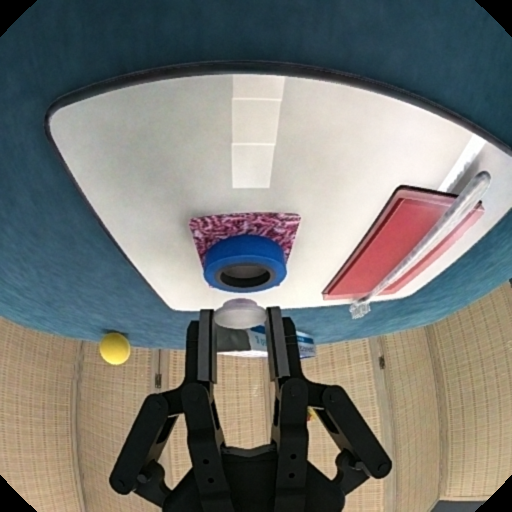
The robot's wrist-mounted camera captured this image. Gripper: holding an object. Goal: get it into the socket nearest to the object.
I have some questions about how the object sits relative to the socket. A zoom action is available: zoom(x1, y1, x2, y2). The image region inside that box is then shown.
zoom(170, 230, 280, 340)
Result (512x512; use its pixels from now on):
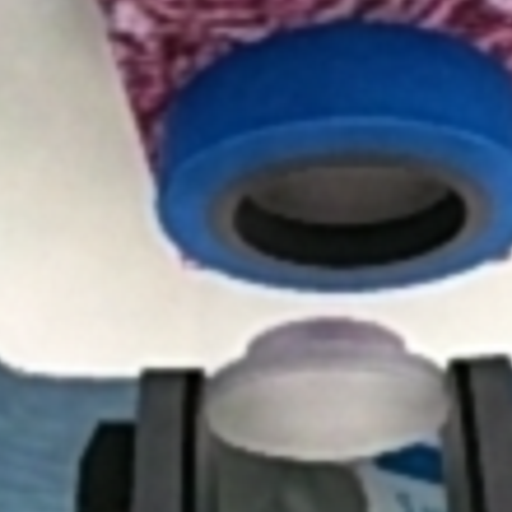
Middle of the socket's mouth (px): (350, 222)
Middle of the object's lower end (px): (325, 353)
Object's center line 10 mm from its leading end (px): (329, 431)
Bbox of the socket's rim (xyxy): [232, 165, 467, 268]
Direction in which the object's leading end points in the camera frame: [-0.07, -0.80, 0.60]
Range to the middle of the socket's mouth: 13.9 cm
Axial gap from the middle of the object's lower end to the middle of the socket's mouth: 18.8 mm
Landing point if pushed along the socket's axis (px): (322, 212)

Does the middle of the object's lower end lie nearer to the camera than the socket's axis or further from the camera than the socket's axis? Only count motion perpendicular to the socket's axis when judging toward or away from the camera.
Nearer

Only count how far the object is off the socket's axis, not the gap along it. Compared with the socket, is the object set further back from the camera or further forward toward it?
Further forward

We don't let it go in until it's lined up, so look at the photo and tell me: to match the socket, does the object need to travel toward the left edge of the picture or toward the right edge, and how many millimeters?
Toward the right edge, 3.5 mm

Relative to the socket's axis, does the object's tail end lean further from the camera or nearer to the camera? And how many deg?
Nearer, 6 deg

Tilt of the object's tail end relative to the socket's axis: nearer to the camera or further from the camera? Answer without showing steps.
Nearer
